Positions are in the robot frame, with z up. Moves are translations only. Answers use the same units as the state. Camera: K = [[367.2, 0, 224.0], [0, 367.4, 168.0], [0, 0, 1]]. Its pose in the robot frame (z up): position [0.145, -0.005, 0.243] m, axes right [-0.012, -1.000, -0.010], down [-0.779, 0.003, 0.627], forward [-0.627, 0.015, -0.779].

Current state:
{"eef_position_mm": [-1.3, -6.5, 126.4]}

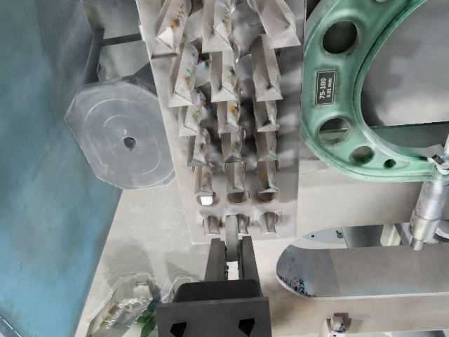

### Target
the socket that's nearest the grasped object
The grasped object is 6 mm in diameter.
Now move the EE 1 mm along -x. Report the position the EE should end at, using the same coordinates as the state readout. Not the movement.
[-2.3, -6.5, 126.4]
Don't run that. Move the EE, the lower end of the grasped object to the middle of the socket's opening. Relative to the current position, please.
[2.1, -3.7, -14.4]
